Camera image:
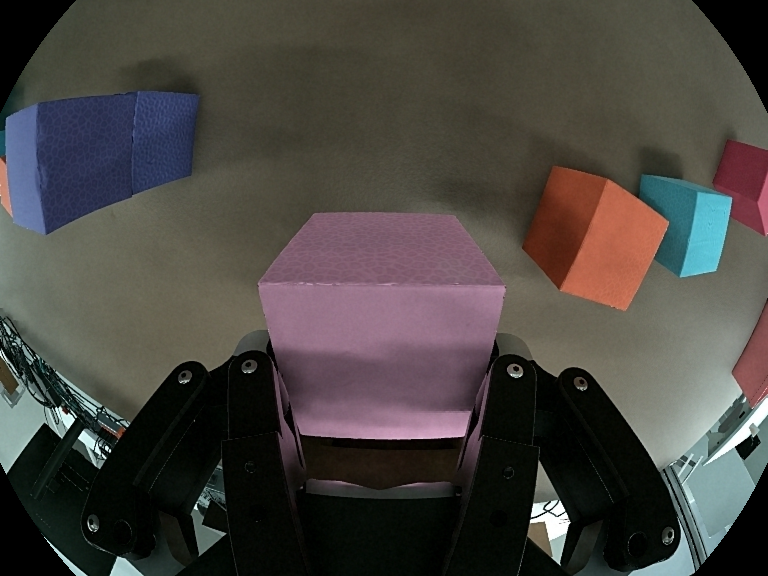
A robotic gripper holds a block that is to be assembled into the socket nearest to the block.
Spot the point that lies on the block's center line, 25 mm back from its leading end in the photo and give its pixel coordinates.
(384, 336)
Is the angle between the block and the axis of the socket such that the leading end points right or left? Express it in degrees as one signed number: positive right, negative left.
-1
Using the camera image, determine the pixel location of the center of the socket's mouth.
(394, 395)
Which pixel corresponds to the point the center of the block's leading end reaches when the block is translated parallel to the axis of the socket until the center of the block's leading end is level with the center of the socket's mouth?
(383, 405)
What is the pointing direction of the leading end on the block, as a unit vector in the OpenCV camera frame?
[-0.01, 0.86, 0.51]
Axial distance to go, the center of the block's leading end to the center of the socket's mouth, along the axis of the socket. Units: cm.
1.72 cm
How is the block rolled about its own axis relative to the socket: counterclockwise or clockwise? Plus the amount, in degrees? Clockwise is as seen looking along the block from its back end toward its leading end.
2° counterclockwise
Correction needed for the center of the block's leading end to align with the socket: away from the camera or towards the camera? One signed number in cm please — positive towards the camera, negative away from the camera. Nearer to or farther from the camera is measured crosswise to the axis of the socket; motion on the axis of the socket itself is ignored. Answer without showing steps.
-0.61
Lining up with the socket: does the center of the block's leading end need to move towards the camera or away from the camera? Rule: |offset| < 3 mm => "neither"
away
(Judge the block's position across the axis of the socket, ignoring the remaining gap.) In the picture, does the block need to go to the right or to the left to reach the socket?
It needs to go to the right.
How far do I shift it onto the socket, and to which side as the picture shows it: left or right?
4.9 mm to the right
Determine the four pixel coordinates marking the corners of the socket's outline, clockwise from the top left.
(341, 351), (449, 353), (465, 448), (319, 445)
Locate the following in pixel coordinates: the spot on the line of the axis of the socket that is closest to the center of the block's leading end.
(395, 370)
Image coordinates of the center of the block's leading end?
(383, 380)
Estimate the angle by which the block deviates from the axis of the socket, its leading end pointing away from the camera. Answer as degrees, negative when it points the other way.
1
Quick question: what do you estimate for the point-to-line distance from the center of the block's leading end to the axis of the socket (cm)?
0.79
